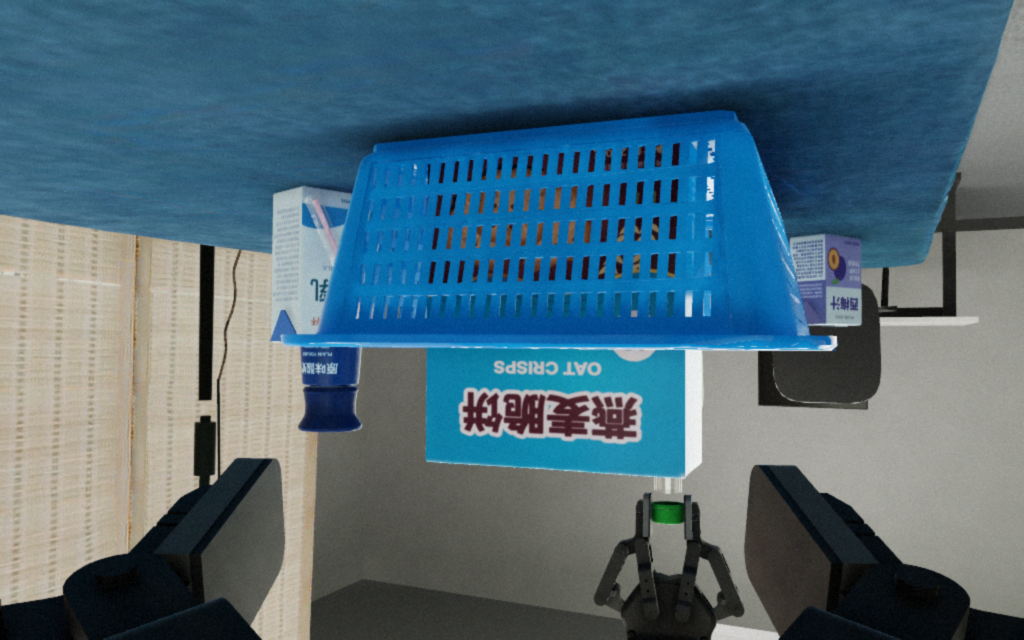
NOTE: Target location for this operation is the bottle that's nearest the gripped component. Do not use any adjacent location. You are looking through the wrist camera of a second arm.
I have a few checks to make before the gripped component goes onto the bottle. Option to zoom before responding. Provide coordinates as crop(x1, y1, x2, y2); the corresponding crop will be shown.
crop(610, 460, 710, 560)
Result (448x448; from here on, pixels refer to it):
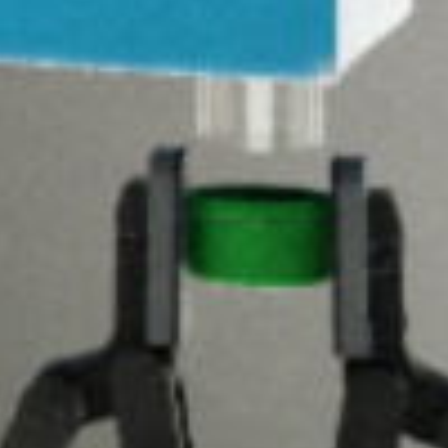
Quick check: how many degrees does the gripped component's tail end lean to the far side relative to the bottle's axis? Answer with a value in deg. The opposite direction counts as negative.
-4
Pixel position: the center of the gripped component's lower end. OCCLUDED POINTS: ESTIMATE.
(259, 193)
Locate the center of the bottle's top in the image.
(259, 140)
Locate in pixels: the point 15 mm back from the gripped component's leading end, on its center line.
(260, 268)
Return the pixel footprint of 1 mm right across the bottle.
5.0
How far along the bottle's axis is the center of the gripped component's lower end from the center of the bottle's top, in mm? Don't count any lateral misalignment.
11.1 mm
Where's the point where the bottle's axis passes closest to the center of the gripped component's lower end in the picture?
(259, 195)
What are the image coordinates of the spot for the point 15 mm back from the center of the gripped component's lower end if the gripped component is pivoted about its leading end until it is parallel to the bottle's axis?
(259, 267)
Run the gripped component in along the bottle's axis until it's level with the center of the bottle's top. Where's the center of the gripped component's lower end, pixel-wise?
(259, 139)
